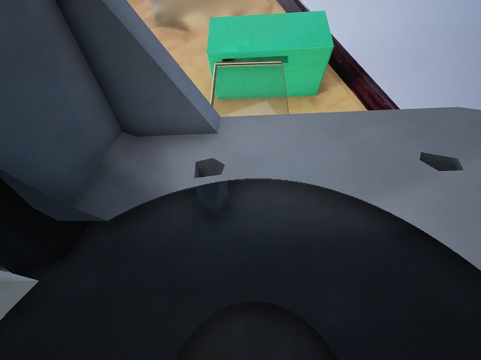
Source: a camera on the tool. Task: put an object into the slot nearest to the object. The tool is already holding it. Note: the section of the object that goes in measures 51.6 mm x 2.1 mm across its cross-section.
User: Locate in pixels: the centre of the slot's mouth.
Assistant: (255, 60)
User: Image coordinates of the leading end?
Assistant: (248, 61)
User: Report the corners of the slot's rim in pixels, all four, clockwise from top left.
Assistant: (221, 59), (289, 55), (288, 62), (222, 66)
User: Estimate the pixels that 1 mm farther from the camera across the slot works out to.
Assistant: 1.1
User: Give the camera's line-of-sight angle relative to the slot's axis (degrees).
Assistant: 38°
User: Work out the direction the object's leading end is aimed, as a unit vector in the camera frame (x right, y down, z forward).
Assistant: [0.01, -0.90, 0.43]
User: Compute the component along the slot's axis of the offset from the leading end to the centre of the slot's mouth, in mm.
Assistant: 16.9 mm
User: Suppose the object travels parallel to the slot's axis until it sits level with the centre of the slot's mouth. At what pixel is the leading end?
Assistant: (248, 46)
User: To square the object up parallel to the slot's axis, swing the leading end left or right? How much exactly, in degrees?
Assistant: 0°
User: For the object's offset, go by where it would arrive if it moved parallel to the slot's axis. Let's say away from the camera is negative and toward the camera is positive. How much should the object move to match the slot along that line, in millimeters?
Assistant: -13.1 mm
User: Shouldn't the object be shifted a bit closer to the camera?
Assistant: No
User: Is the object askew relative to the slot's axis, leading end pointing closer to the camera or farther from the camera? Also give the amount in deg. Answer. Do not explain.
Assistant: farther, 3°
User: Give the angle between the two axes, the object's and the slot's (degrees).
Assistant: 3°
